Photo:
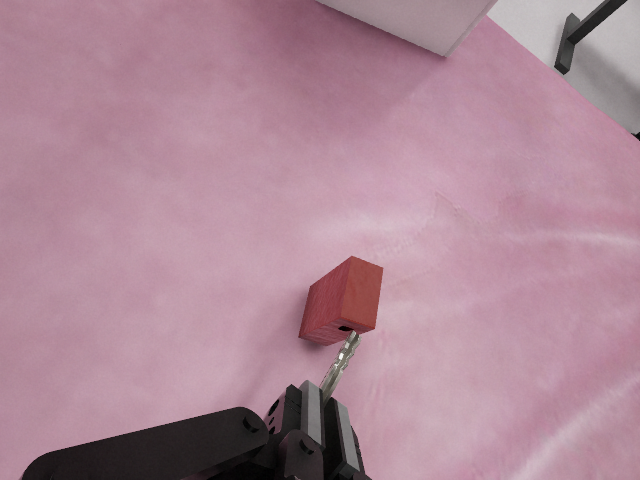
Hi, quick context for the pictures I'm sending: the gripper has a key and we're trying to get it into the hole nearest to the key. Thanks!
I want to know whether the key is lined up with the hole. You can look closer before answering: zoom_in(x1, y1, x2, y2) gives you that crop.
zoom_in(290, 290, 400, 400)
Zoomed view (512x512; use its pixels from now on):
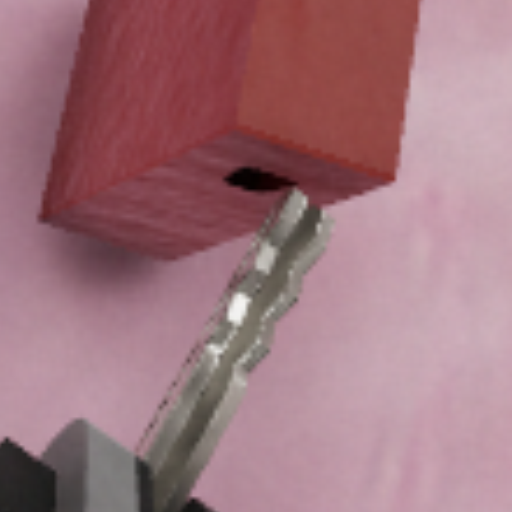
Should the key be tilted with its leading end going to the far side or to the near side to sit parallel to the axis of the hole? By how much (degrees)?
0°
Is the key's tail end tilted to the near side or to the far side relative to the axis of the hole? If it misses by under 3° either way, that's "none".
none
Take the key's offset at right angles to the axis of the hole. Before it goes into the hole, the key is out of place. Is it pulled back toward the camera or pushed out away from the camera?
Pulled back
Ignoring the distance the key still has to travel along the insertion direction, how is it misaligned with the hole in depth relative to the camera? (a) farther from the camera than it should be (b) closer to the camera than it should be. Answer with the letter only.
b
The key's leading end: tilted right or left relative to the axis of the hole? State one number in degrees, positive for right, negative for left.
19
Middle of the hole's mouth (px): [256, 181]
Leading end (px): [307, 200]
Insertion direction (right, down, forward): [0.20, -0.86, 0.47]
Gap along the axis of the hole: 3 mm
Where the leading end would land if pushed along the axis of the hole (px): [311, 171]
